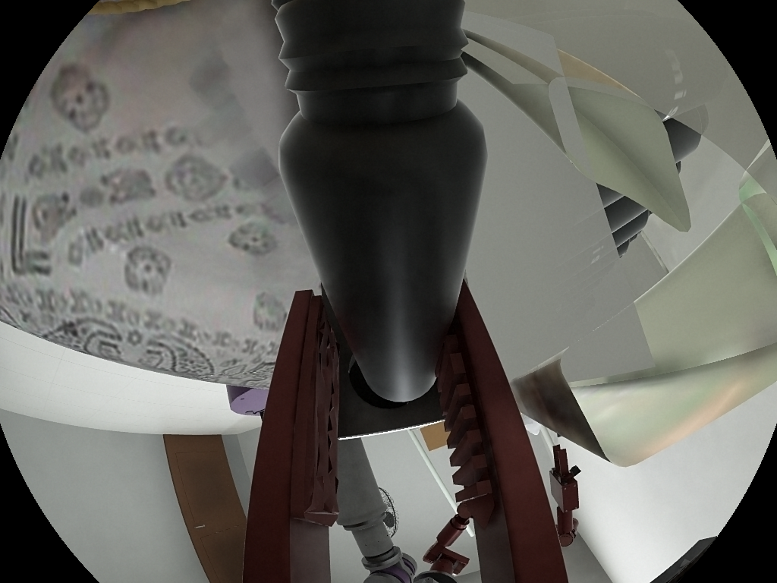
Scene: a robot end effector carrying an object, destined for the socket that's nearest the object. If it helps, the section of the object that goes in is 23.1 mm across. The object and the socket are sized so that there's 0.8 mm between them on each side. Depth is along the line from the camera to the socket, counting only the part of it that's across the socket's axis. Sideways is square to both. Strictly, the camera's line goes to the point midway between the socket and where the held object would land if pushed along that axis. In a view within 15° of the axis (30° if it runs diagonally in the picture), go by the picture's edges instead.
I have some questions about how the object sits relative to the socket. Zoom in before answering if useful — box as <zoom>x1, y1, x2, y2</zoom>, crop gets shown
<zoom>250, 90, 660, 500</zoom>
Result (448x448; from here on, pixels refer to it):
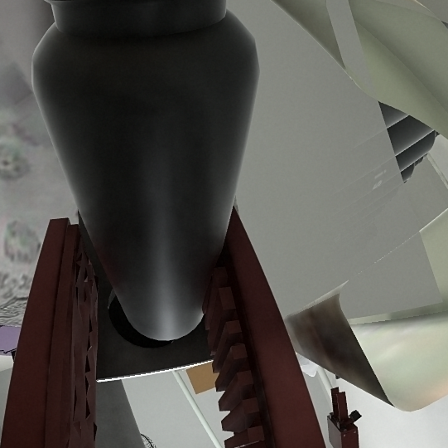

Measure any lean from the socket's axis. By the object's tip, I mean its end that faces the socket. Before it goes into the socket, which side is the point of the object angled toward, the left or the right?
It's angled toward the right.

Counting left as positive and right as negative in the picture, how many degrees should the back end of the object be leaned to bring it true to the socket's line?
-12°

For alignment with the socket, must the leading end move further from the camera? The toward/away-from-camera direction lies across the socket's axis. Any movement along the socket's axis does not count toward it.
No

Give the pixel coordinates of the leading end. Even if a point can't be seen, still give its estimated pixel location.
[165, 302]

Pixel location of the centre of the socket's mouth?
[150, 306]

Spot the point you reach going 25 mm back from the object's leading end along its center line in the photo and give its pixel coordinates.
[162, 262]

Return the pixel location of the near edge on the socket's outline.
[128, 341]

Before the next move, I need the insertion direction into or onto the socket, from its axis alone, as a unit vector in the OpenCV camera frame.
[-0.14, 0.51, 0.85]

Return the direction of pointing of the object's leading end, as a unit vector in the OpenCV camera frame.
[0.06, 0.57, 0.82]

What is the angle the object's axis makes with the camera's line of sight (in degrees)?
20

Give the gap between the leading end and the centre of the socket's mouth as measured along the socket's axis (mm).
4.5

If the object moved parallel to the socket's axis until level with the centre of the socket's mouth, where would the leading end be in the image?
[162, 306]
